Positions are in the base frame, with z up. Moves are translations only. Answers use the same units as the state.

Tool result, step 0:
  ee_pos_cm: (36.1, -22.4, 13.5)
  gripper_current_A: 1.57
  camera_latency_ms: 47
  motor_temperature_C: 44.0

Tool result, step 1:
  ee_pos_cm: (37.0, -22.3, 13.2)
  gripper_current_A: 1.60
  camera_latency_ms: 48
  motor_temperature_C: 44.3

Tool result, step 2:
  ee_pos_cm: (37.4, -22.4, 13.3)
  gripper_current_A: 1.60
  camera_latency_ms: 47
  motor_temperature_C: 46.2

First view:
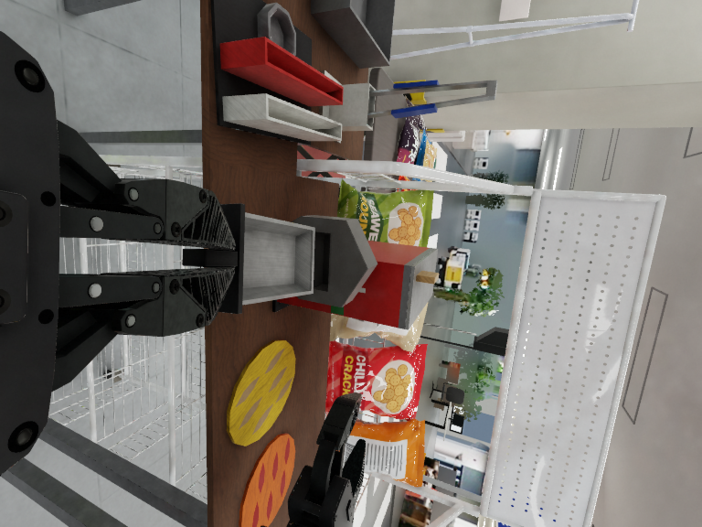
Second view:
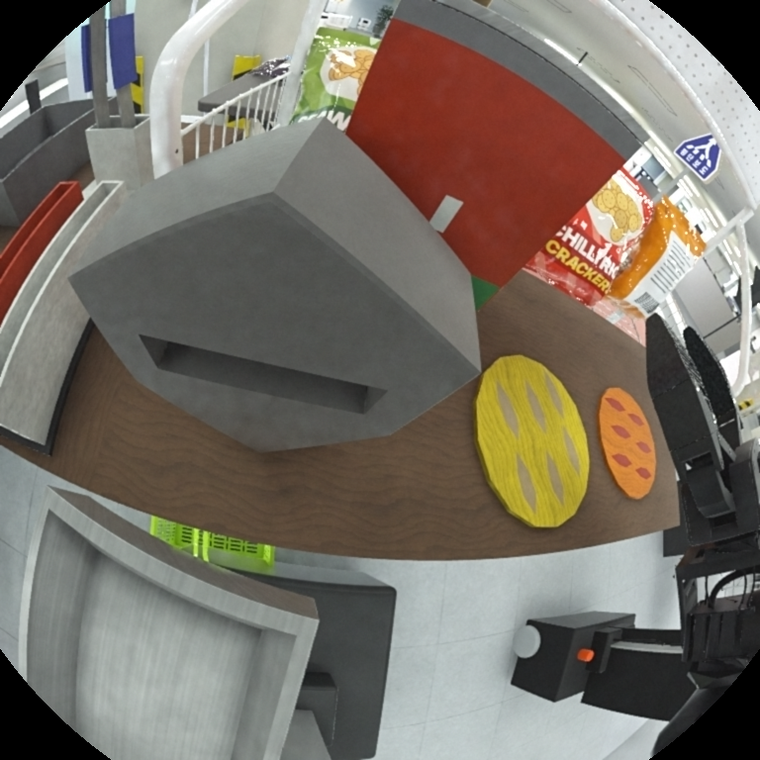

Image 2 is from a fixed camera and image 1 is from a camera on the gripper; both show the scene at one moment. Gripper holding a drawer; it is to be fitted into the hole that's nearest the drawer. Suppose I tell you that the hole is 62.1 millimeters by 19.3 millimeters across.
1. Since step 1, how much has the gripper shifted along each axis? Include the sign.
(0.4, -0.1, 0.1)
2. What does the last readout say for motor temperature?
46.2 C
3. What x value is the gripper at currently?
37.4
